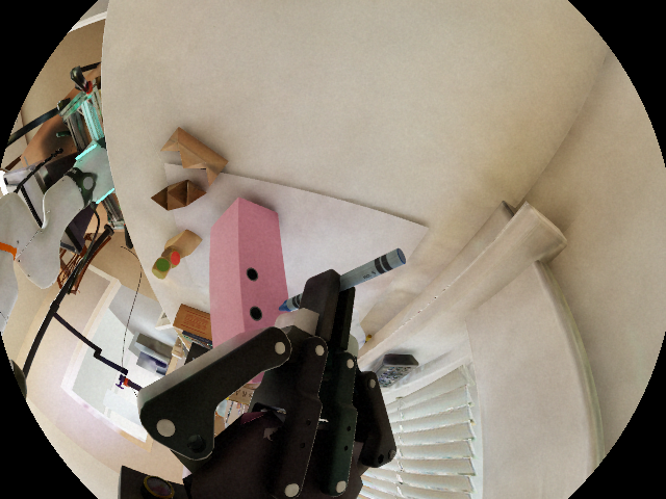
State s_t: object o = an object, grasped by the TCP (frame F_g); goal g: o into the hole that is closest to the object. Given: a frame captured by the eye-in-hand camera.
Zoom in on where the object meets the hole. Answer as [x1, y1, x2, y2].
[210, 260, 320, 370]
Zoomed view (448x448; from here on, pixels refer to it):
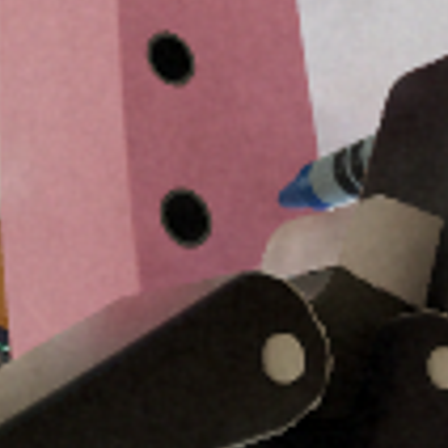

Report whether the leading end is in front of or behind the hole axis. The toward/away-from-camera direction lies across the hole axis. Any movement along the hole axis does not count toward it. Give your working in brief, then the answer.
Leading end at x=281, y=200, hole at x=186, y=217
Gap along the axis ≈ 18.6 mm
Pushed straight in, it lands at x=218, y=226
Its miss has a component of 26.4 px away from the viewer
Scale that way ≈ 4.38 px/mm
Offset = 26.4 / 4.38 = 6.0 mm
So: behind

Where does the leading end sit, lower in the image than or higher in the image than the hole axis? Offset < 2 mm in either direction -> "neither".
lower
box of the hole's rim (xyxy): [165, 193, 207, 242]
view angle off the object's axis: 39°
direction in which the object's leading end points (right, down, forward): [-0.74, 0.41, 0.54]
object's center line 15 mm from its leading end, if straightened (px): x=340, y=176
